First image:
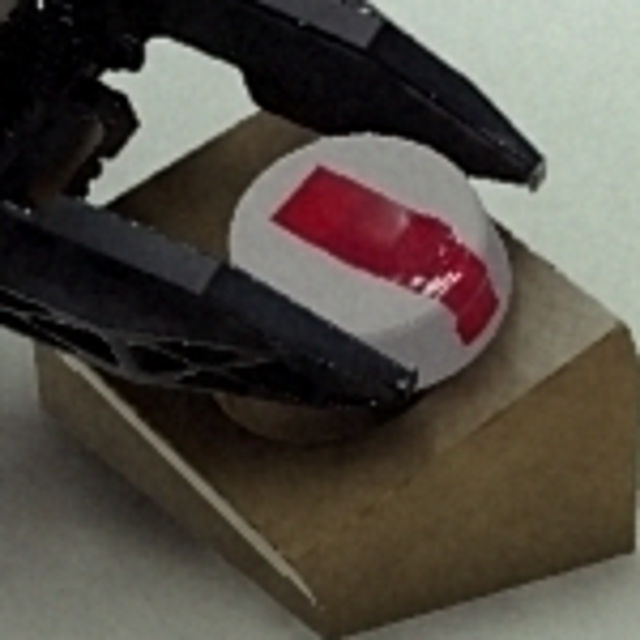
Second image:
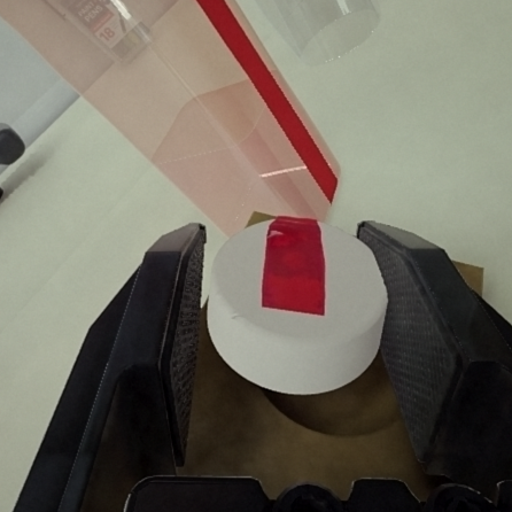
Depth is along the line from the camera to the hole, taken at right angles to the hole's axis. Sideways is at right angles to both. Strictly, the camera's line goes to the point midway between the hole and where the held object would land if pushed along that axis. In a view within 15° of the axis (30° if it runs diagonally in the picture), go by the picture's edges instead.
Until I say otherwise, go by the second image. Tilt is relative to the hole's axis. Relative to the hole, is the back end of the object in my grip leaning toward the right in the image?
Yes
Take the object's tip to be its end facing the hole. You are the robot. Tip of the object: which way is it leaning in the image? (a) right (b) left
b
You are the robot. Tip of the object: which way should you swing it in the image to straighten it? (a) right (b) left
a
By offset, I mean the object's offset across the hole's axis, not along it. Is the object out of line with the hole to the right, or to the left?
left
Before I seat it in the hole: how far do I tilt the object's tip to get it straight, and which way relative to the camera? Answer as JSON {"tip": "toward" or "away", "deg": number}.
{"tip": "away", "deg": 12}
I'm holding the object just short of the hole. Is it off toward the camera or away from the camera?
It's off away from the camera.
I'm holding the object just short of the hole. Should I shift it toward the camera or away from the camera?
I should shift it toward the camera.
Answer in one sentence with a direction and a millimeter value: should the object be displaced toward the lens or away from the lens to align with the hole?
It should be displaced 3.0 mm toward the lens.
